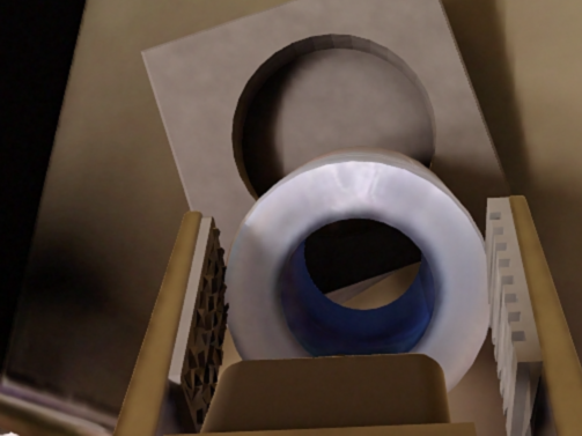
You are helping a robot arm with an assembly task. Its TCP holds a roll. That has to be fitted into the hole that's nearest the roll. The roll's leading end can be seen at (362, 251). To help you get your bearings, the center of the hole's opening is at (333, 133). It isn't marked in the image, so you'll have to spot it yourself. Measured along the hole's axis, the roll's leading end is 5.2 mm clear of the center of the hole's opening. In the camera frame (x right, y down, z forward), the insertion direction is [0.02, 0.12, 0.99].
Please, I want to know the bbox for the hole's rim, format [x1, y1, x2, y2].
[232, 34, 435, 235]

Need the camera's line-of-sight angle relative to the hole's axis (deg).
10°

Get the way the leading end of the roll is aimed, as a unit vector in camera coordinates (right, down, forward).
[0.01, -0.05, 1.00]

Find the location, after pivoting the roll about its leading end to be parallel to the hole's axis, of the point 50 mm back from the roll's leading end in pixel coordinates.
(354, 248)

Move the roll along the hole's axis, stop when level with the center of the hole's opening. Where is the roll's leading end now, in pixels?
(363, 251)

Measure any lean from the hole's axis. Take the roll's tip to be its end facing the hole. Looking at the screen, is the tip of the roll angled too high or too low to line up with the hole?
Too high

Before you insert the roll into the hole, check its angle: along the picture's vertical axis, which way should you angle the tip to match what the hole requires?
Down

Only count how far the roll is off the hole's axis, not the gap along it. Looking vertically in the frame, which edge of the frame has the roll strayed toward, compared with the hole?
The bottom edge

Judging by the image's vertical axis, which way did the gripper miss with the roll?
Down
